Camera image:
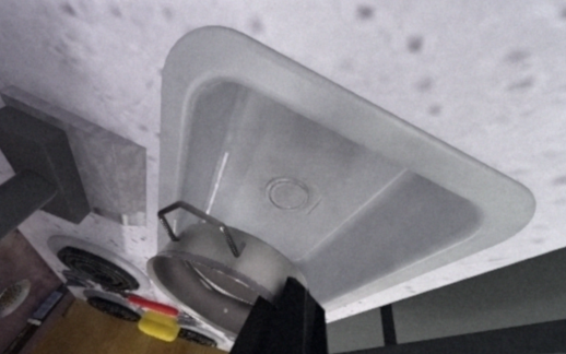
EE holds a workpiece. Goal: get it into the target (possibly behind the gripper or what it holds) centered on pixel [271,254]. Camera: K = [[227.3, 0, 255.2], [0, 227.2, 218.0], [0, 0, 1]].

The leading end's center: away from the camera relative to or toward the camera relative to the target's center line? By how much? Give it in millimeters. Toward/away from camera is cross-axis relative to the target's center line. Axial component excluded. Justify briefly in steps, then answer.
Leading end at (239, 271), target at (271, 254)
Gap along the axis ≈ 29.0 mm
Pushed straight in, it lands at (250, 236)
Its miss has a component of 12.0 px toward the camera
Scale that way ≈ 0.72 px/mm
Offset = 12.0 / 0.72 = 16.7 mm
So: Toward, 16.7 mm
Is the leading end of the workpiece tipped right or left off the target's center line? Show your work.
Leading end at (239, 271)
20 mm back along its center line: (225, 298)
If it were straight, that would be at (230, 300)
The difference has a component of 5.4 px left
At about 1.65 px/mm, that's 5.4 / 1.65 = 3.3 mm
Its back end leans asin(3.3 / 20) = 9° that way, so its leading end points right
So: Right
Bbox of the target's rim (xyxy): [167, 55, 515, 319]
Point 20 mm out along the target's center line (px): (265, 277)
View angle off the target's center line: 58°
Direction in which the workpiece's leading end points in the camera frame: [0.39, -0.68, 0.62]
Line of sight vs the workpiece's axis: 65°
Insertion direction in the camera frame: [0.23, -0.73, 0.64]
